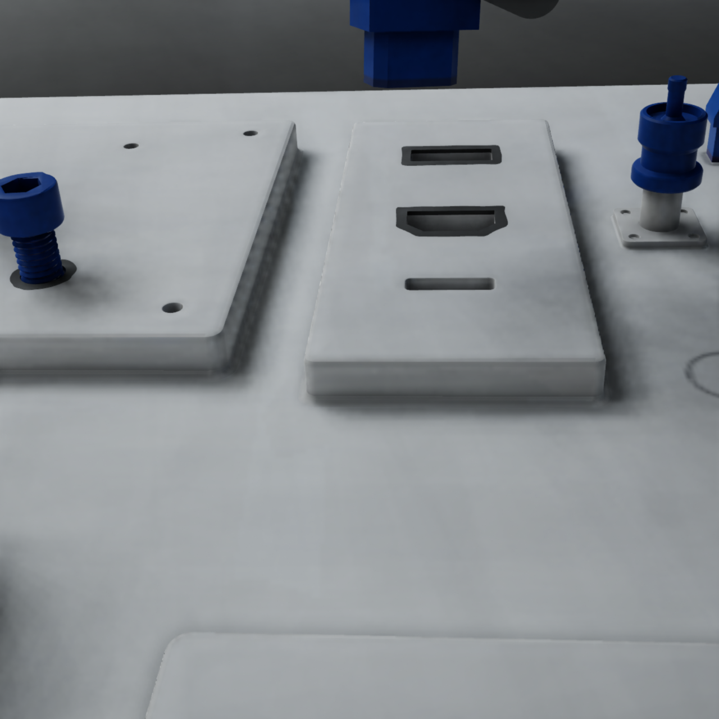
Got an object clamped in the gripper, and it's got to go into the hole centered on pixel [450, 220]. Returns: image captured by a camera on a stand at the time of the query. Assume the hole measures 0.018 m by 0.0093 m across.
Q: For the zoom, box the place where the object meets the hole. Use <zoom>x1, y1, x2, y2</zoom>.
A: <zoom>260, 0, 620, 360</zoom>
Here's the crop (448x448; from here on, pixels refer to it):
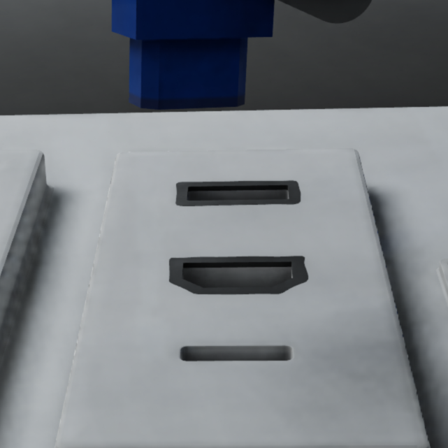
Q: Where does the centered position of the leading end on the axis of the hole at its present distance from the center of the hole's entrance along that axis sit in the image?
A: (237, 88)
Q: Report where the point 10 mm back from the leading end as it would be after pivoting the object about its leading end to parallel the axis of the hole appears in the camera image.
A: (187, 36)
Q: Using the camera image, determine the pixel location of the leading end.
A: (188, 104)
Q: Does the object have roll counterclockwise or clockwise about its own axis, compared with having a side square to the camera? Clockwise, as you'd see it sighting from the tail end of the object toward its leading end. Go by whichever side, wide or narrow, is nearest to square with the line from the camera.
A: Counterclockwise
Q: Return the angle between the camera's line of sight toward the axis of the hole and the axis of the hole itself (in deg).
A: 65°
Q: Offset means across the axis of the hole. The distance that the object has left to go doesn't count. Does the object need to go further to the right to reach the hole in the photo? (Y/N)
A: Y
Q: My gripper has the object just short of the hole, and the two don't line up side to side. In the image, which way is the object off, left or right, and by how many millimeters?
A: Left, 7 mm
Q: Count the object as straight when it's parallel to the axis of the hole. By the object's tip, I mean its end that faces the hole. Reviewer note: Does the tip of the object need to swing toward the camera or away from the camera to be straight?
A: The tip needs to swing 9° away from the camera.
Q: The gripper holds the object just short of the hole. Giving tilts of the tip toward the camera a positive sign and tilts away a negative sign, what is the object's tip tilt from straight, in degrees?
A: +9°
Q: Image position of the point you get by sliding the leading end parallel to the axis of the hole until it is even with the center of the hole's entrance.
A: (192, 294)
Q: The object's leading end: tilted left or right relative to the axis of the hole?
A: Left
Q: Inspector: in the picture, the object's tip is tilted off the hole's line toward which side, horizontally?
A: Left
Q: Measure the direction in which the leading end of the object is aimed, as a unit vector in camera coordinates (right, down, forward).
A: [-0.01, 0.92, 0.40]
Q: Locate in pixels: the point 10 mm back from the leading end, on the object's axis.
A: (191, 34)
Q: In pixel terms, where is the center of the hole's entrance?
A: (236, 274)
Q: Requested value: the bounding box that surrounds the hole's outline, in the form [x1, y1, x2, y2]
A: [182, 263, 290, 287]
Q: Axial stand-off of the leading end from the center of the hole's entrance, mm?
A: 31 mm
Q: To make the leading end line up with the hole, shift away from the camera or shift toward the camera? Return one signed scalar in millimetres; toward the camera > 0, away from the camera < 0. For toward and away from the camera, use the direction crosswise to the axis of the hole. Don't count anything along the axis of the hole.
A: -7
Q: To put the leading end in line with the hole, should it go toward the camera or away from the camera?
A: Away
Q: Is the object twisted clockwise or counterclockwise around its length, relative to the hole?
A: Counterclockwise
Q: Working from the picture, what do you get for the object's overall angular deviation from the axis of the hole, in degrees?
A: 9°
